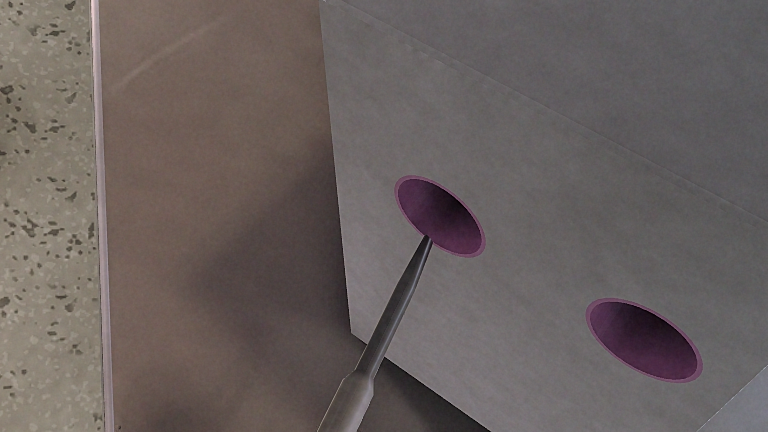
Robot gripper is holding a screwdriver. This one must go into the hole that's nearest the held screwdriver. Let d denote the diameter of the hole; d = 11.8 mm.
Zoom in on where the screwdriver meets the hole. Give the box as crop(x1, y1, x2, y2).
crop(190, 62, 560, 432)
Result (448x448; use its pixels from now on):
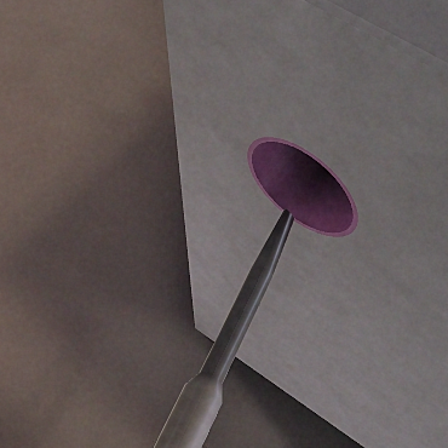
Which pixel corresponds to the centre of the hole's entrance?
(301, 188)
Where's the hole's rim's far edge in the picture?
(283, 209)
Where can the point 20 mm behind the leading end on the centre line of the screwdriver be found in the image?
(200, 398)
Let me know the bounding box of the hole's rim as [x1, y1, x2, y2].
[251, 141, 353, 232]
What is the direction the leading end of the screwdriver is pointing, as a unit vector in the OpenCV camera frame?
[0.41, -0.78, 0.47]
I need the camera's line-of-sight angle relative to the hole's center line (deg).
61°
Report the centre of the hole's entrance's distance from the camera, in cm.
8.9 cm
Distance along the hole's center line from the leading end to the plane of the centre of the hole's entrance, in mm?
2.1 mm
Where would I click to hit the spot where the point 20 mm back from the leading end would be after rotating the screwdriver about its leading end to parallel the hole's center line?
(156, 370)
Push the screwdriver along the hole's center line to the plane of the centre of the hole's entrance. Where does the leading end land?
(302, 199)
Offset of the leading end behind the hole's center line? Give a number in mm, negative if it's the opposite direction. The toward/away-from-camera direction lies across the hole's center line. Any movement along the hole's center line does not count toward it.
1.5
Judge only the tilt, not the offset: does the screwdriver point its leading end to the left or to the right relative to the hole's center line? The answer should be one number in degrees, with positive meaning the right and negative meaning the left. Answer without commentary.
-13
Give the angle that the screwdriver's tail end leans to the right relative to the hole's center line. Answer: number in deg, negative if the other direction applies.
13
